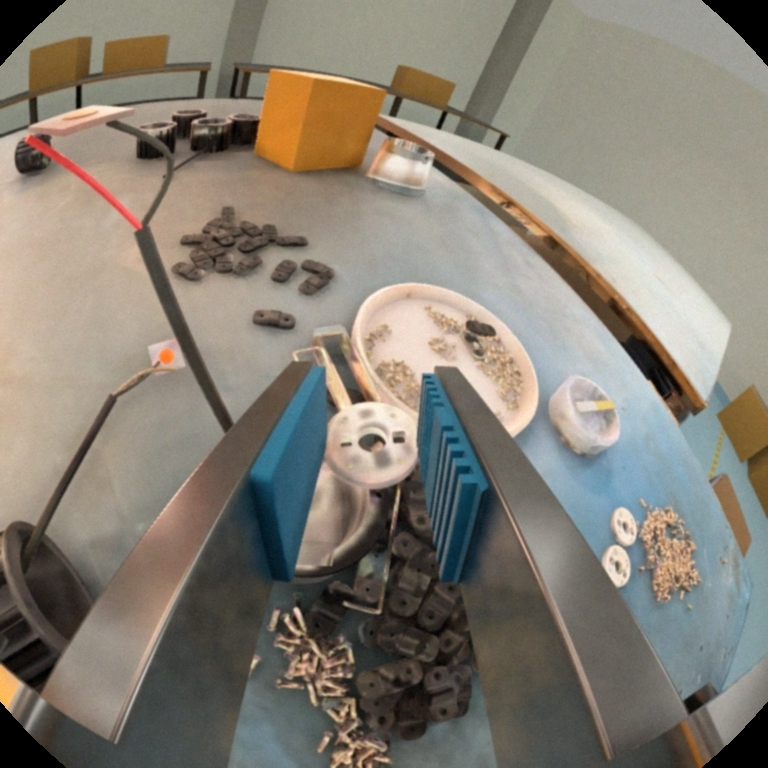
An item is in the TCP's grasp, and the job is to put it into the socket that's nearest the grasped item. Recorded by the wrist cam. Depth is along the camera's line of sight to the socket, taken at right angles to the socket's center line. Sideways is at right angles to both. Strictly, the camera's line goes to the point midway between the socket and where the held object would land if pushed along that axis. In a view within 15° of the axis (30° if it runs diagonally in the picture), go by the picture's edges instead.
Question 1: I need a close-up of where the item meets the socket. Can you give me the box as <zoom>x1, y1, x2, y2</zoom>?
<zoom>220, 270, 600, 650</zoom>
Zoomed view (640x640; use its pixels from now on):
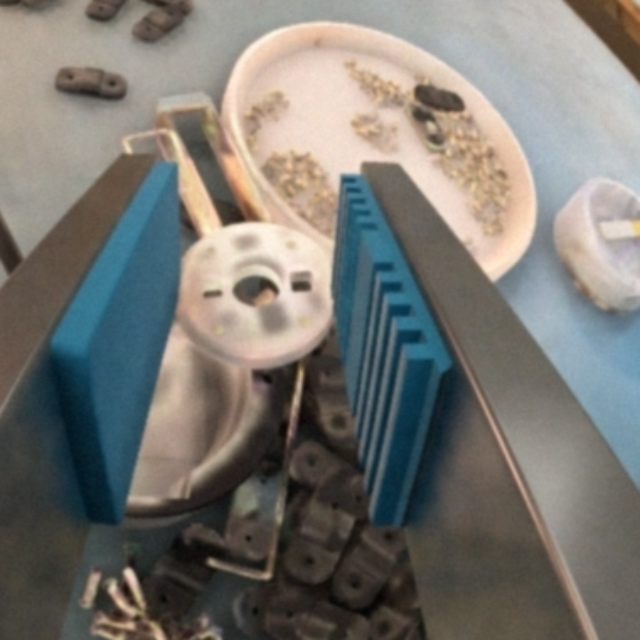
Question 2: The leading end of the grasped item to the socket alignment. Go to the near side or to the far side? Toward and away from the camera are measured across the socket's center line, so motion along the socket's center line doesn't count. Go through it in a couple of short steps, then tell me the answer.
Bottom at (255, 295), socket at (144, 370)
Gap along the axis ≈ 16.7 mm
Pushed straight in, it lands at (230, 335)
Its miss has a component of 69.3 px to the far side
Scale that way ≈ 5.17 px/mm
Offset = 69.3 / 5.17 = 13.4 mm
Answer: near side
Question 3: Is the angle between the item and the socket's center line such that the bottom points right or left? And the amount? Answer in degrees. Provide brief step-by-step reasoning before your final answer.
Bottom at (255, 295)
10 mm back along its center line: (256, 257)
If it were straight, that would be at (275, 263)
The difference has a component of 19.2 px left
At about 6.99 px/mm, that's 19.2 / 6.99 = 2.7 mm
Its top leans asin(2.7 / 10) = 16° that way, so its bottom points right
Answer: 16° right
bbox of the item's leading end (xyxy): [174, 231, 336, 369]
